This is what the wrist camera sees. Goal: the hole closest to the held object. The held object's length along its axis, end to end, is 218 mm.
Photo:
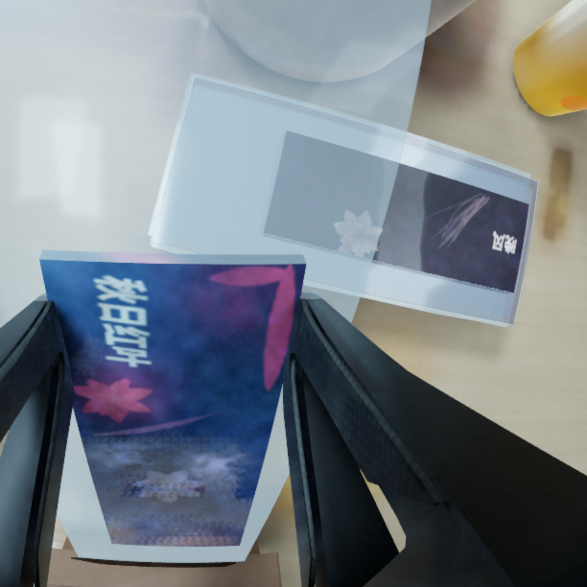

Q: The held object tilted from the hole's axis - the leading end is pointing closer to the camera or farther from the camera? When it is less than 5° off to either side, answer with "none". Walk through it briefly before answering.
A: Leading end at (161, 562)
50 mm back along its center line: (161, 521)
If it were straight, that would be at (161, 520)
The difference has a component of 1.0 px closer to the camera
At about 2.49 px/mm, that's 1.0 / 2.49 = 0.4 mm
Its rear end leans asin(0.4 / 50) = 0° that way
So: none
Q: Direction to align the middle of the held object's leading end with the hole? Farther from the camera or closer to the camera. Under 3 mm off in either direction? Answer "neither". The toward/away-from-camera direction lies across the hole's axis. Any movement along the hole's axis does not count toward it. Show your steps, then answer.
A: Leading end at (161, 562), hole at (153, 563)
Gap along the axis ≈ 8.2 mm
Pushed straight in, it lands at (161, 567)
Its miss has a component of 3.8 px closer to the camera
Scale that way ≈ 1.98 px/mm
Offset = 3.8 / 1.98 = 1.9 mm
So: neither
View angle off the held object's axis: 18°
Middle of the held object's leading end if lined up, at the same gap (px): (152, 558)
